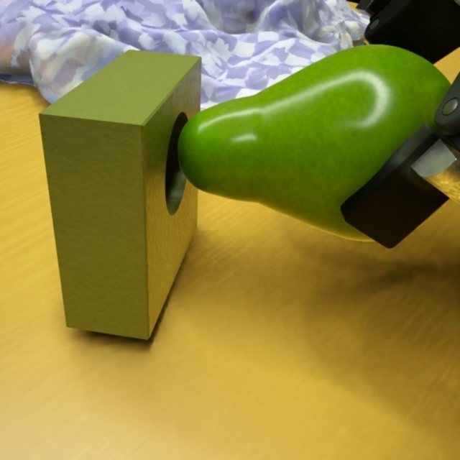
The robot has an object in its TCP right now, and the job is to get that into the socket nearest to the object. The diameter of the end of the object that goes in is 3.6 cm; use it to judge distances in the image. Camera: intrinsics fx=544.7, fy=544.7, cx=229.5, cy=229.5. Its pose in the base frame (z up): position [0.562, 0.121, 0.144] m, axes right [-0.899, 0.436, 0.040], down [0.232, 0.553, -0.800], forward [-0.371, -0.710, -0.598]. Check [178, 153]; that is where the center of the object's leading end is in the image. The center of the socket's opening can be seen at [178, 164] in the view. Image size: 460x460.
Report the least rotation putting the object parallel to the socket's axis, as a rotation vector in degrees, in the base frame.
[-2, -2, -12]
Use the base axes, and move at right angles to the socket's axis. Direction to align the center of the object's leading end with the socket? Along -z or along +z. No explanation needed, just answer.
-z
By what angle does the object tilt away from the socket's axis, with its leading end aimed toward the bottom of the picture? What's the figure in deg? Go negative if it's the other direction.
8.7
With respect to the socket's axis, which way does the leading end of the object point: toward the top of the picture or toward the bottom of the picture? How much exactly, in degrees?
8.7° down
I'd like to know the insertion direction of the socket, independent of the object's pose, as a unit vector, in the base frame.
[0.82, -0.58, 0.00]
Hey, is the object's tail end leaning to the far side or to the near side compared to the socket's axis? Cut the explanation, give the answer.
Far side
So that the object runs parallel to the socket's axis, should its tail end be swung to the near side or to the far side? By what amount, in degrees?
9.3° to the near side
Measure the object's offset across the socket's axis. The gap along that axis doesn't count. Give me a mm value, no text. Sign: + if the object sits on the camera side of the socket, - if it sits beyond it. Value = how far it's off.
6.5
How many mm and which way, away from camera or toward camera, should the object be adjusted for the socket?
6.5 mm away from the camera.
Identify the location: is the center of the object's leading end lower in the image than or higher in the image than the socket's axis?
Higher
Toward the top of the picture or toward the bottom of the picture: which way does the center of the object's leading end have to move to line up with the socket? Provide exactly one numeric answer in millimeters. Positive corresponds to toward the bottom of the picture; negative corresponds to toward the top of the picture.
4.0
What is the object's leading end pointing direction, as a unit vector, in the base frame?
[0.92, -0.39, -0.05]
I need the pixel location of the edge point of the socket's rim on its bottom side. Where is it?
[172, 215]
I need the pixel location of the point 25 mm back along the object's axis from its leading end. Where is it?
[249, 150]
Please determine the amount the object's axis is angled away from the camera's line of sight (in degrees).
86.9
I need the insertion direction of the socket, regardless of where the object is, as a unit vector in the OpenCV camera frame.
[-0.99, -0.13, 0.11]
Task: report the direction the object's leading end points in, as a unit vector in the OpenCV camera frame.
[-1.00, 0.04, -0.03]
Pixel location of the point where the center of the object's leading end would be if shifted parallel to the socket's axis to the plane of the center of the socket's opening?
[175, 152]
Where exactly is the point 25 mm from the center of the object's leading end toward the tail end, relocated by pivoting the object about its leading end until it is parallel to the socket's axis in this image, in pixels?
[248, 161]
